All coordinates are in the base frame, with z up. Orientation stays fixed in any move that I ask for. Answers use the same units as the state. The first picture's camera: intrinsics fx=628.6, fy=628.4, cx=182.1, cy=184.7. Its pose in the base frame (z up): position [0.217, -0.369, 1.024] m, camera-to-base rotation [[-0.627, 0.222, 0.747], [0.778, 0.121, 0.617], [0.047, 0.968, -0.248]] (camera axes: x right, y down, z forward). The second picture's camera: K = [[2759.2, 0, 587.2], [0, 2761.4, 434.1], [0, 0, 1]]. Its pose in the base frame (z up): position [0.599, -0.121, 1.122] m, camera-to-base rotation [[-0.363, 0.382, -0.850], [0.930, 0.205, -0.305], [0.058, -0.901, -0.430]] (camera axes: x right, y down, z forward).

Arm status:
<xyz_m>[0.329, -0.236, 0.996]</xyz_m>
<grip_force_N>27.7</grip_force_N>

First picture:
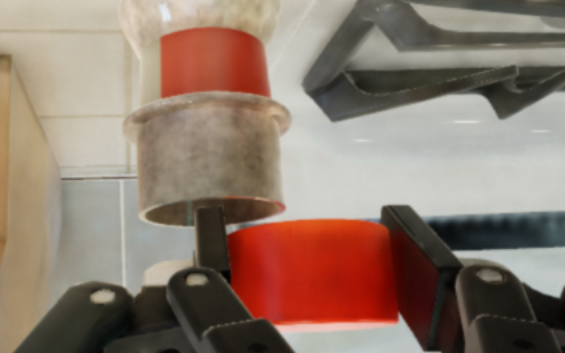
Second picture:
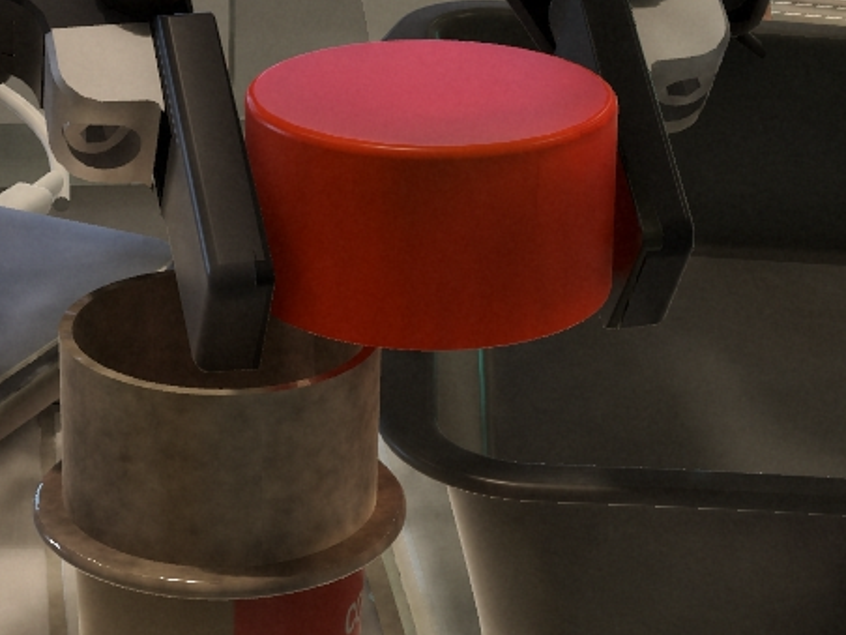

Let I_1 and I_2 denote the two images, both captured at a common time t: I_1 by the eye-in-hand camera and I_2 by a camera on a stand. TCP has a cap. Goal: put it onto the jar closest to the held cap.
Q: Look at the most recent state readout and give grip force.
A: 27.7 N
